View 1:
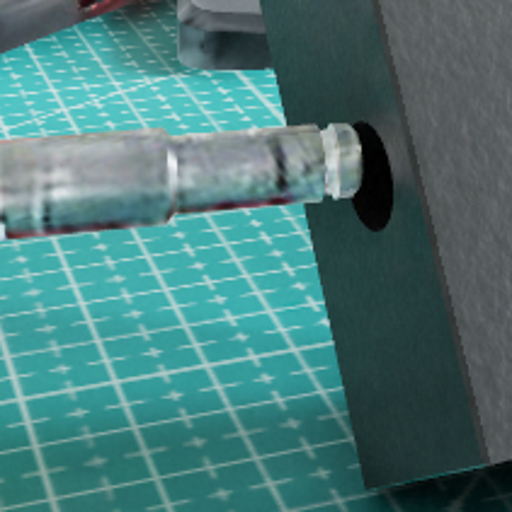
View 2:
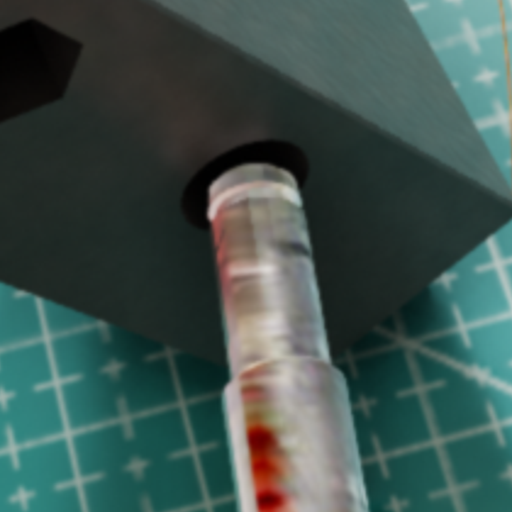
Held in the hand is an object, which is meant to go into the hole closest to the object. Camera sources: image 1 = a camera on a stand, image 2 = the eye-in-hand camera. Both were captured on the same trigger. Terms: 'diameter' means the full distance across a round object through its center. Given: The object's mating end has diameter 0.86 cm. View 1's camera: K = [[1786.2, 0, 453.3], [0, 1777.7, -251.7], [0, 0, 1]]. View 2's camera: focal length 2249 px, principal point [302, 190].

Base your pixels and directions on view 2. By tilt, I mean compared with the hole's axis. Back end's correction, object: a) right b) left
a

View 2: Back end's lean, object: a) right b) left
b

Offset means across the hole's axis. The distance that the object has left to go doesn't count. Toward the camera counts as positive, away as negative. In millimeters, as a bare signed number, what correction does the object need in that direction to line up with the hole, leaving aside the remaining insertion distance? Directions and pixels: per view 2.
-1.9

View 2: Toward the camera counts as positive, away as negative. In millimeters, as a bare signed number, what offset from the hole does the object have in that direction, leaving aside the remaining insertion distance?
1.9
